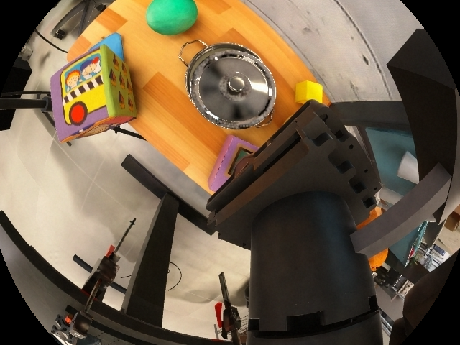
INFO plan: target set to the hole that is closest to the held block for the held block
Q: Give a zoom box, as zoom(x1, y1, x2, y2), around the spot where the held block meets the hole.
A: zoom(200, 110, 300, 210)
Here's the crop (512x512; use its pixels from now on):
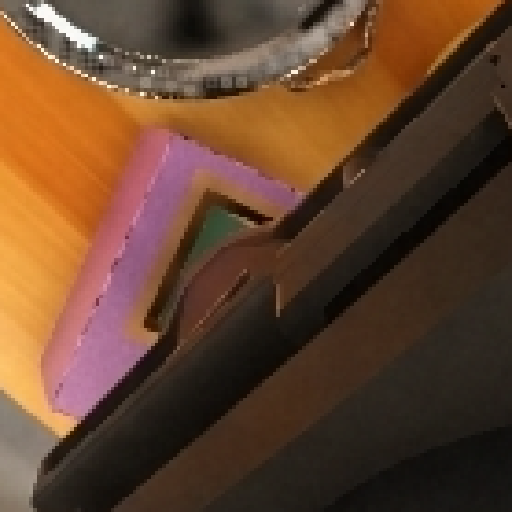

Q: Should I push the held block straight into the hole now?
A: Yes. It's lined up and straight, so guide it straight in.
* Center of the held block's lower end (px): (240, 286)
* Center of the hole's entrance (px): (239, 286)
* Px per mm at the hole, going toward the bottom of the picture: 4.2
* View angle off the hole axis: 22°
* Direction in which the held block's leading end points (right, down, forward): [-0.19, -0.28, 0.94]
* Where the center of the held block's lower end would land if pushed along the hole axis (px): (239, 285)
